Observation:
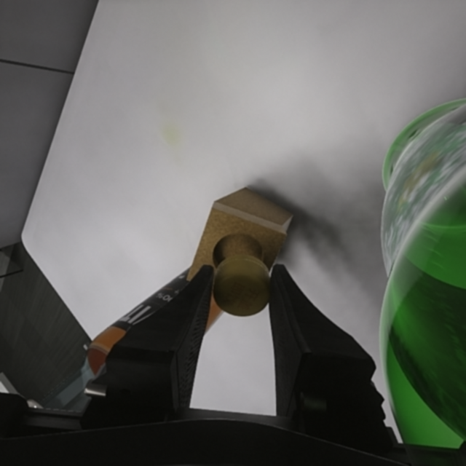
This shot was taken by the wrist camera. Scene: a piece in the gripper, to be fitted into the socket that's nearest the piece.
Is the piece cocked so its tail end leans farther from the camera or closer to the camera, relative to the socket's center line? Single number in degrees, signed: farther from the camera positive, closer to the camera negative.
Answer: 9

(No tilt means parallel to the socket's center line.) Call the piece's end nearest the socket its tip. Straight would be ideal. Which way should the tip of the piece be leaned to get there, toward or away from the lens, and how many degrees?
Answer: Away from the lens, 9°

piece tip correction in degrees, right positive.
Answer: -4

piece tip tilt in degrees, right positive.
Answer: 4

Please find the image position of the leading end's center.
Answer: (242, 277)

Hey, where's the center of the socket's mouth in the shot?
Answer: (238, 257)

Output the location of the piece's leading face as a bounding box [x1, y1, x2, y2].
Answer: [215, 254, 269, 297]

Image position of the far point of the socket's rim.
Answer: (239, 279)

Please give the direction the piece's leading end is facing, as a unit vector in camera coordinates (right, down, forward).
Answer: [0.07, -0.47, 0.88]

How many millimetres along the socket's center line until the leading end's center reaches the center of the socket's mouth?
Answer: 27.8 mm

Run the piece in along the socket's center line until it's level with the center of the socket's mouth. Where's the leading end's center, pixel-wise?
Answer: (241, 257)

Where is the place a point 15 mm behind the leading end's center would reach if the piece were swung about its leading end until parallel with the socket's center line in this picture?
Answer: (243, 291)
